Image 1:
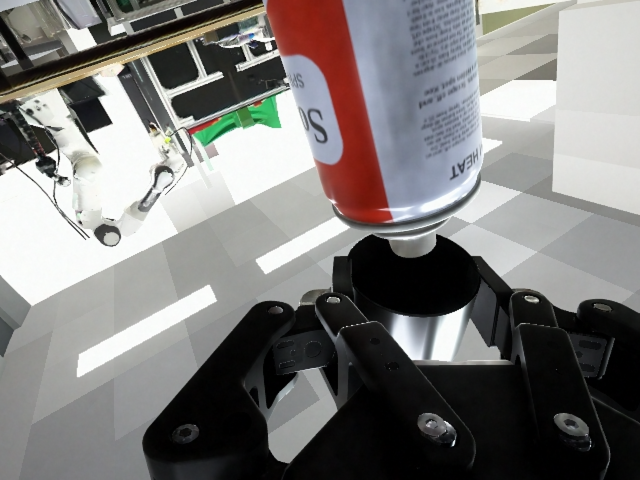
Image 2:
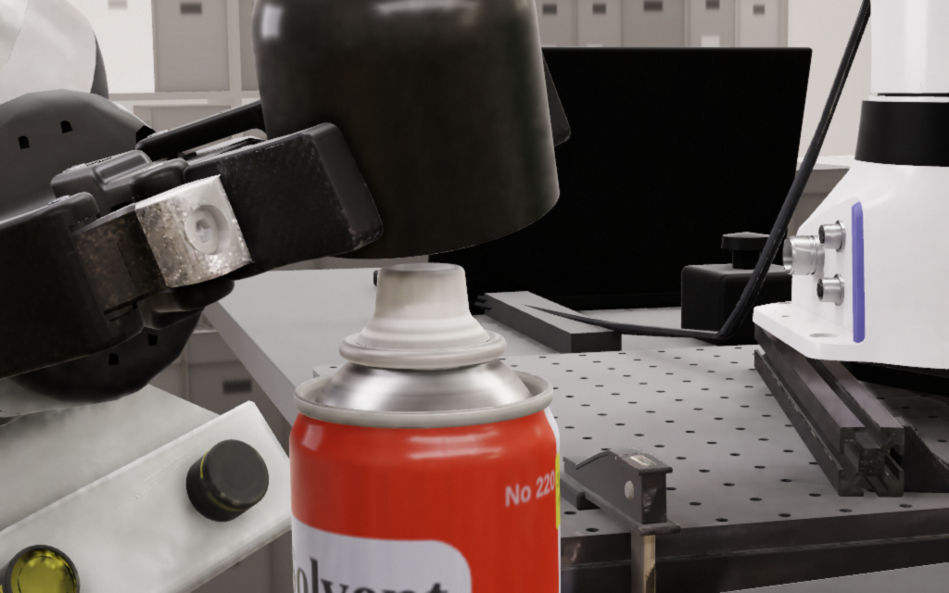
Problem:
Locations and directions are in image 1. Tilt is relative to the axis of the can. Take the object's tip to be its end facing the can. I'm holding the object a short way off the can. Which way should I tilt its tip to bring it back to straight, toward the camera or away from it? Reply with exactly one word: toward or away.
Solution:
away
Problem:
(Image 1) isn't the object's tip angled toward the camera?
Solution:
yes
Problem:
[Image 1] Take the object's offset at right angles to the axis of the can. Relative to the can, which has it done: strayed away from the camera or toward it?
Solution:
away
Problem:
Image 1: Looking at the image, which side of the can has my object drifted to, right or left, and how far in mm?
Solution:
Left, 2.5 mm
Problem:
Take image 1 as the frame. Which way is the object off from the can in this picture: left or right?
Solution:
left
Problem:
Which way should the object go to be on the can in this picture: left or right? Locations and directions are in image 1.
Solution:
right
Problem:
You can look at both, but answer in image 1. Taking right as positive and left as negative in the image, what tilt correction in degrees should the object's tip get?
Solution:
-15°
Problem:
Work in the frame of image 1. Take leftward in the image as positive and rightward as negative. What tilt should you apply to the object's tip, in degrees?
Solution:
15°
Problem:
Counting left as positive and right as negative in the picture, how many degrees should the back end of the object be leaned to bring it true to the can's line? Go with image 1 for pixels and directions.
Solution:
-15°
